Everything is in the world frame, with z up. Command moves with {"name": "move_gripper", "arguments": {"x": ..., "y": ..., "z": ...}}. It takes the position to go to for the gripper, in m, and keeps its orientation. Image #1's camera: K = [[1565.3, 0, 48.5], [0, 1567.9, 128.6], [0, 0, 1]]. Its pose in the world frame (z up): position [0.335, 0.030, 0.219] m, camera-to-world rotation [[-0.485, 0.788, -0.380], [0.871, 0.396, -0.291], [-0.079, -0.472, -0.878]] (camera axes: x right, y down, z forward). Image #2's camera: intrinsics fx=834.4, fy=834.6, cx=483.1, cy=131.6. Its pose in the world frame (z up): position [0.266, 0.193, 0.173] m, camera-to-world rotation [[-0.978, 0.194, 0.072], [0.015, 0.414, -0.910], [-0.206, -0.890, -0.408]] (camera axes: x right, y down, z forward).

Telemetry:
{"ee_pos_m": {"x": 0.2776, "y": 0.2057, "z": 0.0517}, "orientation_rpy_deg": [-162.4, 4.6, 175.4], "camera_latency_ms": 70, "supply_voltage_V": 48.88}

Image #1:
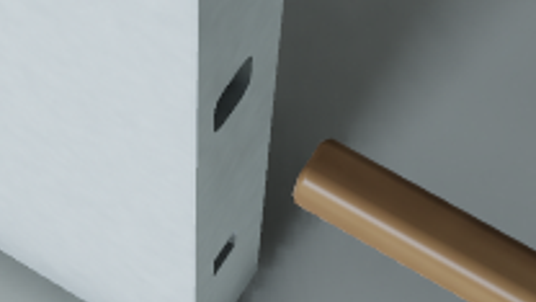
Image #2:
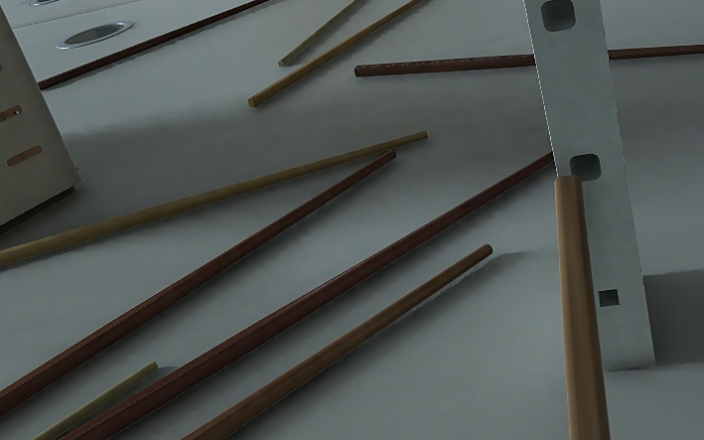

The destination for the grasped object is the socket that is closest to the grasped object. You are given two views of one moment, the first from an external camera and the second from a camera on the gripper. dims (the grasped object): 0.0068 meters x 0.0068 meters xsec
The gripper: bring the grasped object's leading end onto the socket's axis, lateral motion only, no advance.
{"name": "move_gripper", "arguments": {"x": 0.2733, "y": 0.2061, "z": 0.0498}}
